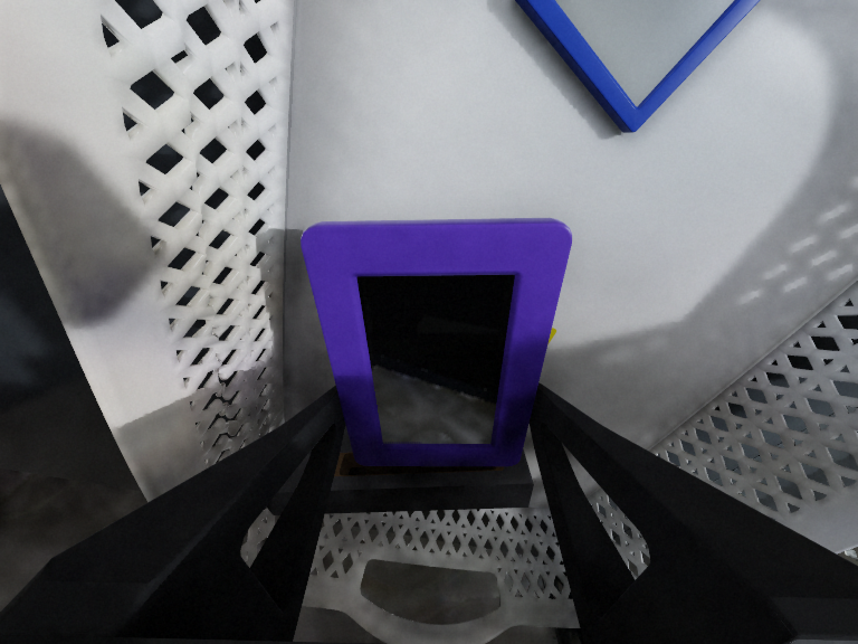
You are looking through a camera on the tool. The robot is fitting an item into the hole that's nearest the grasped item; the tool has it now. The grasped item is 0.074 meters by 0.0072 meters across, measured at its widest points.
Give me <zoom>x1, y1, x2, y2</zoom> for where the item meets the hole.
<zoom>220, 150, 640, 570</zoom>
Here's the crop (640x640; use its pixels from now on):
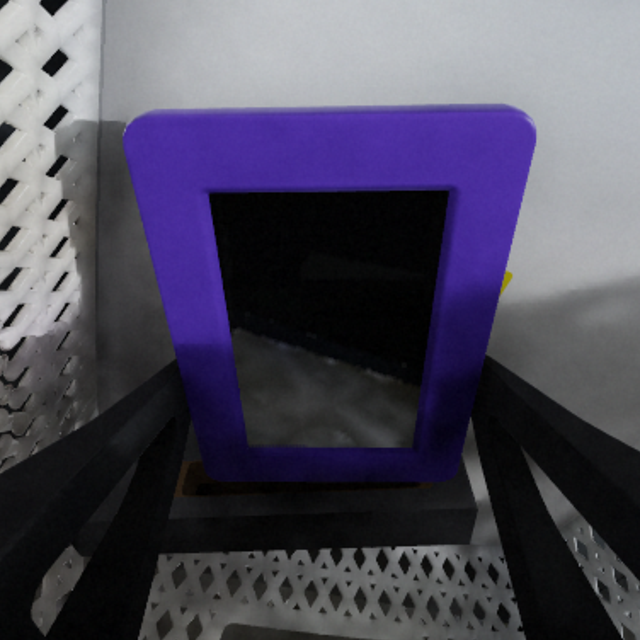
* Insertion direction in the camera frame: [0.08, 0.83, 0.55]
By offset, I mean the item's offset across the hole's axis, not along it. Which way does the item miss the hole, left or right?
right
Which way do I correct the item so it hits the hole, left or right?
left
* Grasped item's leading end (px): (330, 472)
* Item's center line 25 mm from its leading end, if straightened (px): (324, 420)
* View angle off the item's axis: 33.2 degrees
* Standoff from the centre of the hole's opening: 12 mm
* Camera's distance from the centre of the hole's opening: 16.0 cm
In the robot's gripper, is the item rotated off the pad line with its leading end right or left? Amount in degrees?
1.1 degrees right
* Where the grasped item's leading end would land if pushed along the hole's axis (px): (332, 494)
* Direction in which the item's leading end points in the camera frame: [0.02, 0.86, 0.51]
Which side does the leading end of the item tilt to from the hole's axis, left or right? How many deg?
3.5 degrees left
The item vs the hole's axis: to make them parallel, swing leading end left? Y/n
No
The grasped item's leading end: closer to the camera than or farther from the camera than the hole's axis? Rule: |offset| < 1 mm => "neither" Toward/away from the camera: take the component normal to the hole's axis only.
Closer
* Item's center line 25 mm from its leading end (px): (329, 417)
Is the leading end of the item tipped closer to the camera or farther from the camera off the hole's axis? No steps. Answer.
Closer
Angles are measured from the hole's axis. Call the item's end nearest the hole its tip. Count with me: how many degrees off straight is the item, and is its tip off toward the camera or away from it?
2.1 degrees, toward the camera.
